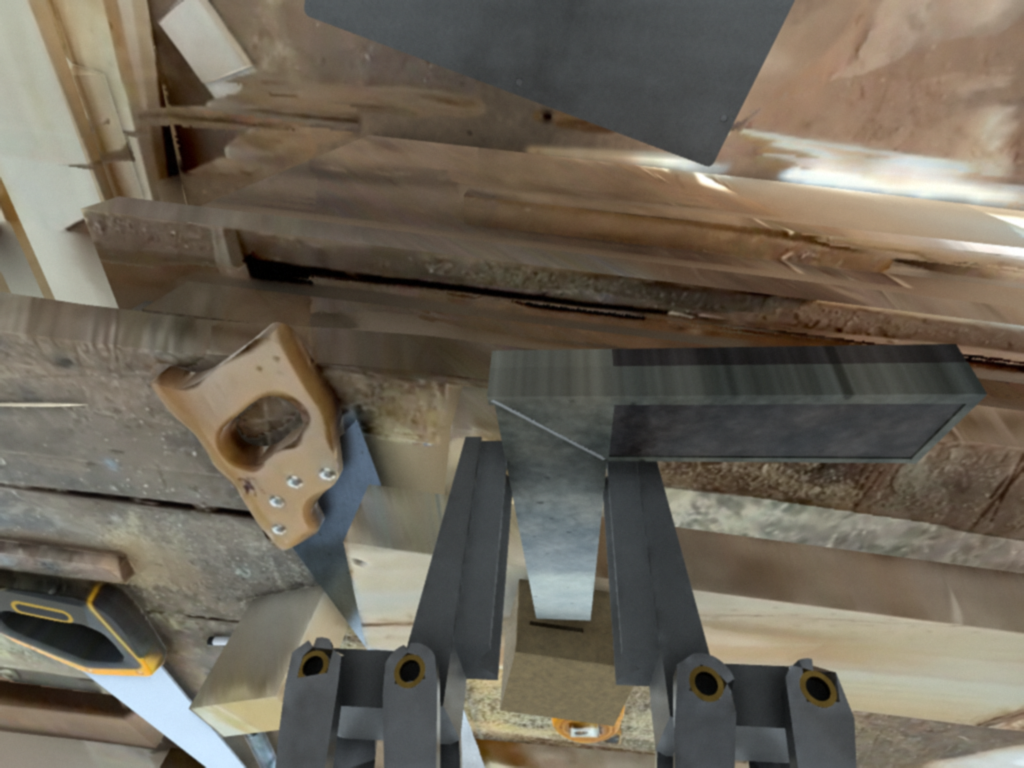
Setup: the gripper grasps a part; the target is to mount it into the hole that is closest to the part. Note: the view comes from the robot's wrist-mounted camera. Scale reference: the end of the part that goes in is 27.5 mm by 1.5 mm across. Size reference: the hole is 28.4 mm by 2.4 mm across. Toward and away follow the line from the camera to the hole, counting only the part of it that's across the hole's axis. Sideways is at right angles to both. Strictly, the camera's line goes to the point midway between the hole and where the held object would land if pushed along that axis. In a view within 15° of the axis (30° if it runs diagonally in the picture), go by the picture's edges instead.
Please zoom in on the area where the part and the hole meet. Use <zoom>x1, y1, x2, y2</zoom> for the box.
<zoom>470, 430, 720, 680</zoom>
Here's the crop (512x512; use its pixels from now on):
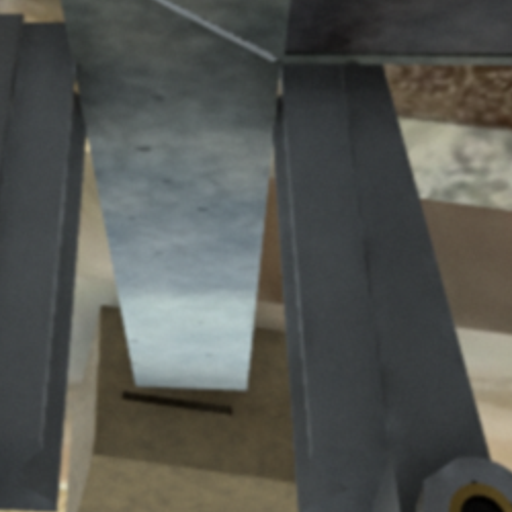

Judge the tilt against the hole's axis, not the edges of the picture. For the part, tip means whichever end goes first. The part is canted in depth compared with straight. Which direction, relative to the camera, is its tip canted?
Away from the camera

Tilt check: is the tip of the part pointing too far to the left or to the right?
right

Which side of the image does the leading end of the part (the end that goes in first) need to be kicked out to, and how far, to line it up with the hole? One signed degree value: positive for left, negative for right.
5°
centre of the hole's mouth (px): [177, 403]
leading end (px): [191, 384]
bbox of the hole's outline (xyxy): [121, 390, 232, 415]
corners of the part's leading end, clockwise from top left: [136, 379], [246, 383], [246, 390], [136, 386]
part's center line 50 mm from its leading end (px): [188, 322]
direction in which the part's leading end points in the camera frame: [0.09, 0.61, 0.79]
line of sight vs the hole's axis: 36°
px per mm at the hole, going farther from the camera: 3.4
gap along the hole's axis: 8.5 mm
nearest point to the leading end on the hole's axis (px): [183, 382]
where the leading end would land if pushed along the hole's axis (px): [184, 405]
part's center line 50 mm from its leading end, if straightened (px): [234, 251]
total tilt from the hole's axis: 24°
